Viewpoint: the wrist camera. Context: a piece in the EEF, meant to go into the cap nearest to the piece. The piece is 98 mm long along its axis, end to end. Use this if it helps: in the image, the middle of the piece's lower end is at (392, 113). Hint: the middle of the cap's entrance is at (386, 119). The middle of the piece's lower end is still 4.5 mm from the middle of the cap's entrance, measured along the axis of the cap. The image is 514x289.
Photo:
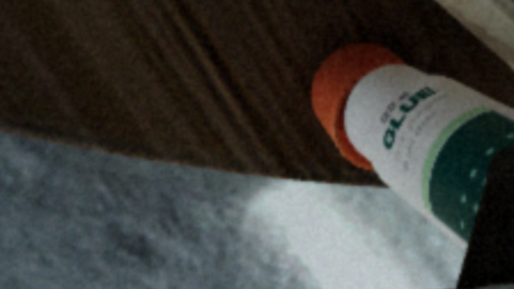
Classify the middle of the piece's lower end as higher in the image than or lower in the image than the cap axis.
higher

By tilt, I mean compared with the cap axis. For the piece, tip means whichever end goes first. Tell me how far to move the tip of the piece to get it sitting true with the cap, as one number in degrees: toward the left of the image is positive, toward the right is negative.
-5°

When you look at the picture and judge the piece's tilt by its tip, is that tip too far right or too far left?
The tip is too far left.

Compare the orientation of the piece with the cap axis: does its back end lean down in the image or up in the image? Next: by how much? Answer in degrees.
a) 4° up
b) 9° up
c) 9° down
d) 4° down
a

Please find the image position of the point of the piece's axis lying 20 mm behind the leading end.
(427, 135)

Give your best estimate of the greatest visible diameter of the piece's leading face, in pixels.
101

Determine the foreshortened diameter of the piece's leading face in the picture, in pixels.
89

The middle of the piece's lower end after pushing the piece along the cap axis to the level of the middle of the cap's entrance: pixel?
(386, 107)
